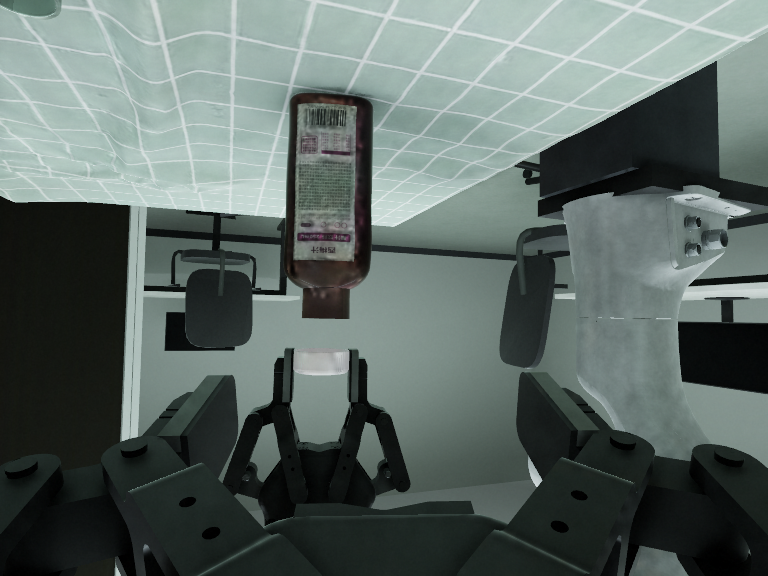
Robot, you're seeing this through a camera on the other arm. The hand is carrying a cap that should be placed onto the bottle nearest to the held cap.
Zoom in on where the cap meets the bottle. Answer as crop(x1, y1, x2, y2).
crop(280, 300, 380, 400)
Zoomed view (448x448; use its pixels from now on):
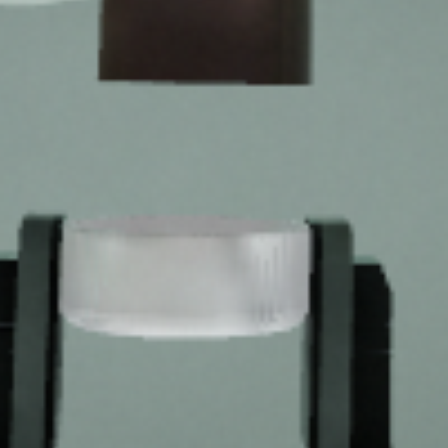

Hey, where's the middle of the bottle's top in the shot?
(205, 83)

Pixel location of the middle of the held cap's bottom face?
(187, 223)

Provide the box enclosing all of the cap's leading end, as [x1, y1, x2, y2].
[60, 215, 312, 233]

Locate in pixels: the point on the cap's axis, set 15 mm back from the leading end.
(185, 315)

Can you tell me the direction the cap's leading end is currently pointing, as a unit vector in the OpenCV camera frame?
[0.02, -1.00, 0.06]

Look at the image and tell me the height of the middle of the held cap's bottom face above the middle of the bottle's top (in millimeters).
23.4 mm

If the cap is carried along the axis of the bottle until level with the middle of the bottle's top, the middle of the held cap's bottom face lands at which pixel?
(191, 82)

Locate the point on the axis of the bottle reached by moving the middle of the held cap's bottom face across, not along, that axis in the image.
(201, 228)
